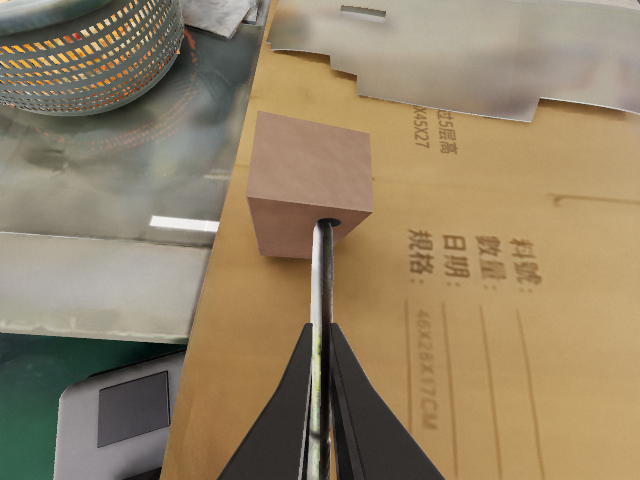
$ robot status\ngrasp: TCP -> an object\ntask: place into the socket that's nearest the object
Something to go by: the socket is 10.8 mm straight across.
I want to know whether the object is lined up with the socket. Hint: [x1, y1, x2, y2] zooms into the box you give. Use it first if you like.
[270, 180, 370, 280]
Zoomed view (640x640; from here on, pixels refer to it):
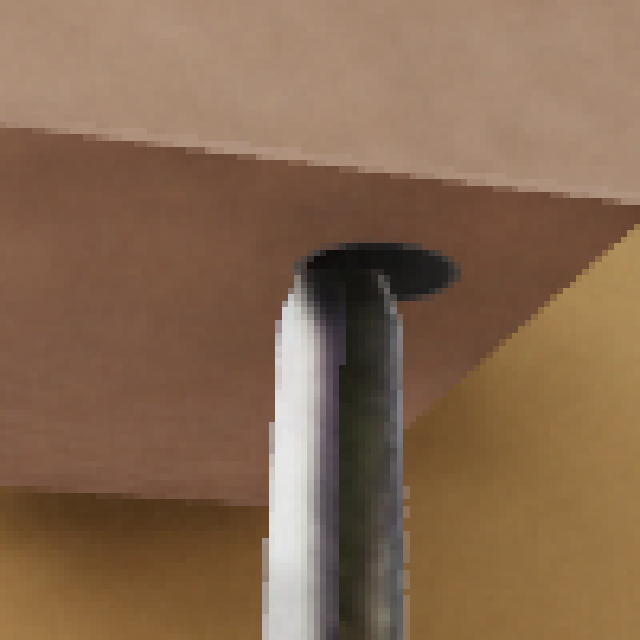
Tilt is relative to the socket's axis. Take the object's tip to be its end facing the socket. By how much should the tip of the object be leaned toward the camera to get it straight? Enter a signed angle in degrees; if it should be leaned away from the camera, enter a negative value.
-11°
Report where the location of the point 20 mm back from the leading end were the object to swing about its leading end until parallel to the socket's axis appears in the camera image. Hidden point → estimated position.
[335, 556]
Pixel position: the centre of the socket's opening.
[377, 273]
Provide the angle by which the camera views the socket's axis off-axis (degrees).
68 degrees
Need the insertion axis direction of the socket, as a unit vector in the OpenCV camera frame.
[0.02, -0.96, 0.29]
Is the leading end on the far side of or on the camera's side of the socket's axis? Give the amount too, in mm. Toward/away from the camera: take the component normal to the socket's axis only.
camera's side, 4.4 mm
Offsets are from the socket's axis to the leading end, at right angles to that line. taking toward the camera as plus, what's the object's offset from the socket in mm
+4.4 mm
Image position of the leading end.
[341, 267]
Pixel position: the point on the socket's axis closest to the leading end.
[376, 291]
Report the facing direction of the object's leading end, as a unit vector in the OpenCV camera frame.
[0.02, -0.99, 0.10]
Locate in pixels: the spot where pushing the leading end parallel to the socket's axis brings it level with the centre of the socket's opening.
[341, 249]
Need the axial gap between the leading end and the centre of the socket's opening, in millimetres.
1.3 mm
